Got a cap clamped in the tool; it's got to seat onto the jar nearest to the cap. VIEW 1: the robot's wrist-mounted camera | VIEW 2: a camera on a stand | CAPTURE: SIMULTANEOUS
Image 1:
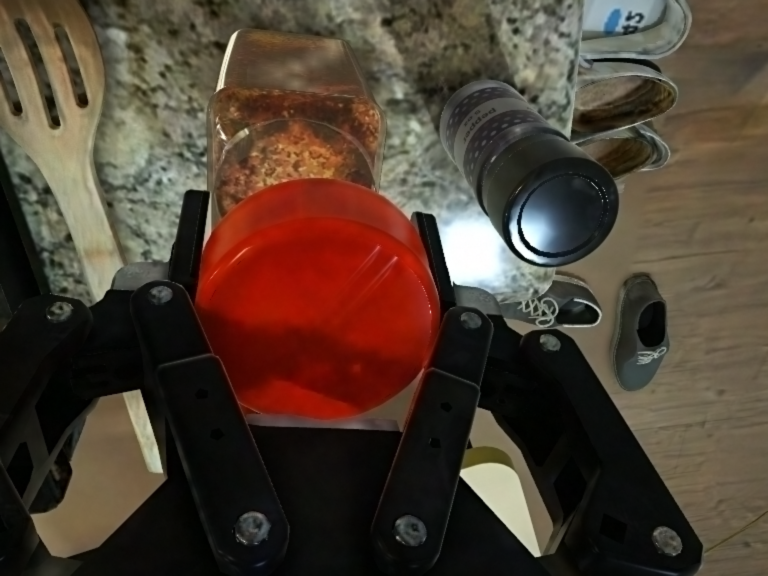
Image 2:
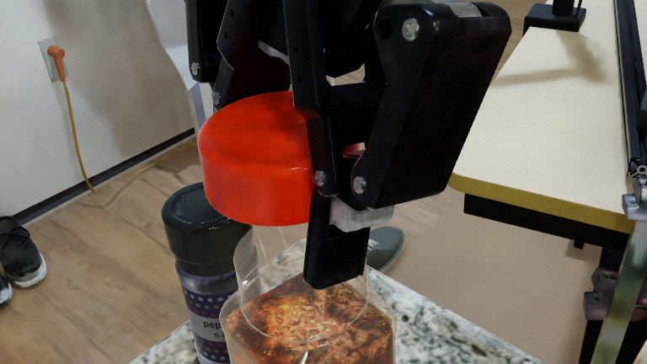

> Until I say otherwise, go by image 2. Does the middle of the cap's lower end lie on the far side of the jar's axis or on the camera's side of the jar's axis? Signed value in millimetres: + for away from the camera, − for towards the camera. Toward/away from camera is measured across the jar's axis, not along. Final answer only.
3.3
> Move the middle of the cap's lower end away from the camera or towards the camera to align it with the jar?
Towards
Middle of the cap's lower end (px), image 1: (315, 282)
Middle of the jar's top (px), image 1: (297, 228)
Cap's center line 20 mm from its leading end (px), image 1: (319, 329)
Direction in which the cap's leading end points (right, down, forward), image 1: [-0.13, -0.53, 0.84]
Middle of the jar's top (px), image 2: (299, 250)
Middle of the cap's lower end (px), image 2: (284, 179)
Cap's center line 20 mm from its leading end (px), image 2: (278, 130)
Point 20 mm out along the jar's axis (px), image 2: (294, 209)
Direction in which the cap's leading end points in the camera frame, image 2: [0.06, 0.83, 0.56]
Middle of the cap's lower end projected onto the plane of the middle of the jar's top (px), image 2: (292, 245)
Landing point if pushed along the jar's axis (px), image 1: (311, 228)
